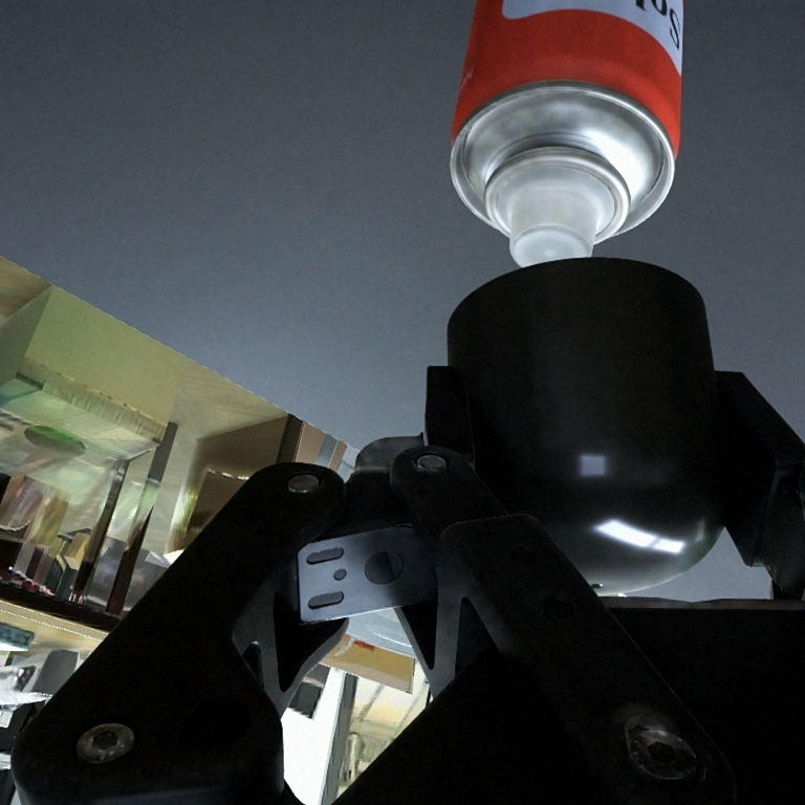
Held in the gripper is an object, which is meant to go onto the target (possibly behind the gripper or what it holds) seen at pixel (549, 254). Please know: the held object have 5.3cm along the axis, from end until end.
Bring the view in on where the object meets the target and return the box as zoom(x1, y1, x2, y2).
zoom(310, 120, 770, 580)
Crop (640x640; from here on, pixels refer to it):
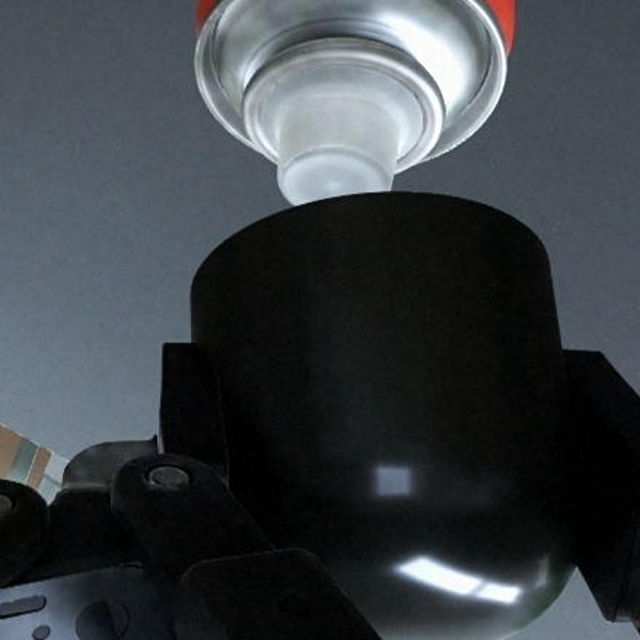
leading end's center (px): [365, 292]
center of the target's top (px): [333, 187]
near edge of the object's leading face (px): [380, 190]
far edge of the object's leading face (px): [353, 370]
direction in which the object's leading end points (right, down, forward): [0.02, -0.90, 0.43]
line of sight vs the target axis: 52°
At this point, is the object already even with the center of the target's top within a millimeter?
no
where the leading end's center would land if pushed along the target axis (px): [374, 194]
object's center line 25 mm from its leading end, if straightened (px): [351, 443]
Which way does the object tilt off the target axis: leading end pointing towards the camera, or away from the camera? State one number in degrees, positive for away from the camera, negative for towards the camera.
-2
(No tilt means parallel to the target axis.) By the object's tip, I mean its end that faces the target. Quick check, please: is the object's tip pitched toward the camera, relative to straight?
Yes
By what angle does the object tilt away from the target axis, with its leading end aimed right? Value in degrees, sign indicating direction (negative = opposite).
-8
